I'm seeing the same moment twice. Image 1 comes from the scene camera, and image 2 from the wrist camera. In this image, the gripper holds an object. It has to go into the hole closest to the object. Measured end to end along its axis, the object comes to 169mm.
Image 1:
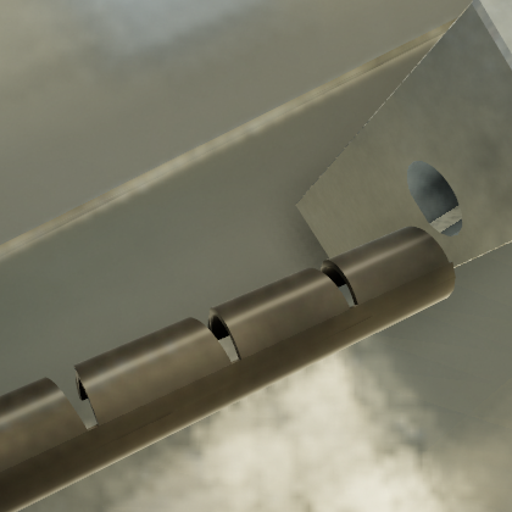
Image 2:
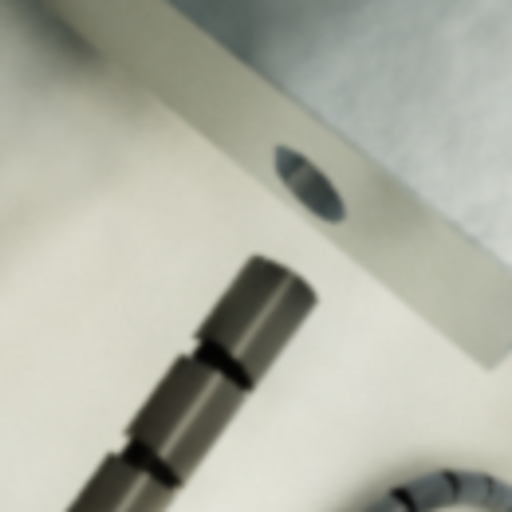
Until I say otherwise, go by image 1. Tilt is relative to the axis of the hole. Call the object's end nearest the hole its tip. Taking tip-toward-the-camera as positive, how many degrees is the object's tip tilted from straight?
-8 degrees
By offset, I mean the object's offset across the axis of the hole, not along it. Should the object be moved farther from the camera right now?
Yes
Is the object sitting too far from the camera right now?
No
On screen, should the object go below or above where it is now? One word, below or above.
above
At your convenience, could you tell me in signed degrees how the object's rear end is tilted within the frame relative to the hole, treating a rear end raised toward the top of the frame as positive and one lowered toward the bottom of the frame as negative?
+8°
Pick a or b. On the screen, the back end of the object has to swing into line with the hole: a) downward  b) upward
a
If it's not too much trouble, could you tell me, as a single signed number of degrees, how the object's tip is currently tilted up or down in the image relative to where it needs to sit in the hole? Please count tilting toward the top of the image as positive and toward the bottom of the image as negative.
-8°
